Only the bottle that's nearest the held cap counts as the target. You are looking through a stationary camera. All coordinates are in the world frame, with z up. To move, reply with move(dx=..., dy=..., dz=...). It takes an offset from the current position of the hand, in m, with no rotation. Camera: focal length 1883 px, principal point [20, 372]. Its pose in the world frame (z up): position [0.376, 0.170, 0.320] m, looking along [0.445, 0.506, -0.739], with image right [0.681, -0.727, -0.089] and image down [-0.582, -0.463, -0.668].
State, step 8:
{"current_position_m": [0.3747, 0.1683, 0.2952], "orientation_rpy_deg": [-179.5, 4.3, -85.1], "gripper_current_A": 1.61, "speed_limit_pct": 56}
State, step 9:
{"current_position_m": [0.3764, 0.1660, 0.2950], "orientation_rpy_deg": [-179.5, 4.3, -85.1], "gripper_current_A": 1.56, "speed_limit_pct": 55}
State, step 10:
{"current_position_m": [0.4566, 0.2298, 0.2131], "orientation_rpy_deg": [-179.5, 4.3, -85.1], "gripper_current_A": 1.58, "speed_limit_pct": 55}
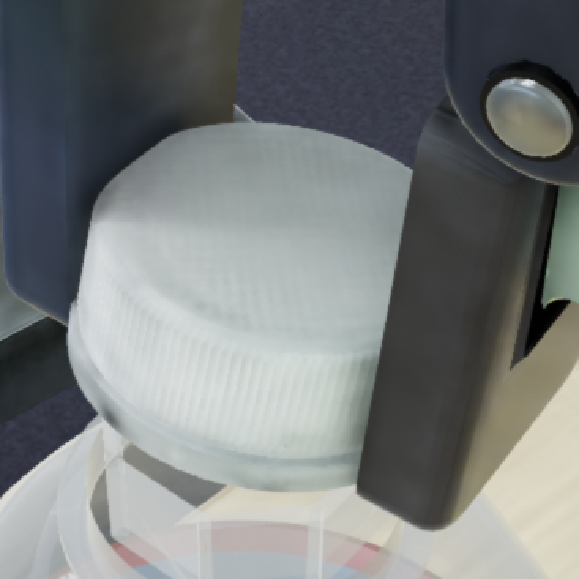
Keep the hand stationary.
move(dx=0.0000, dy=0.0000, dz=0.0000)
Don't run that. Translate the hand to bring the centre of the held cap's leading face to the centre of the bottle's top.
move(dx=-0.0017, dy=-0.0001, dz=-0.0047)
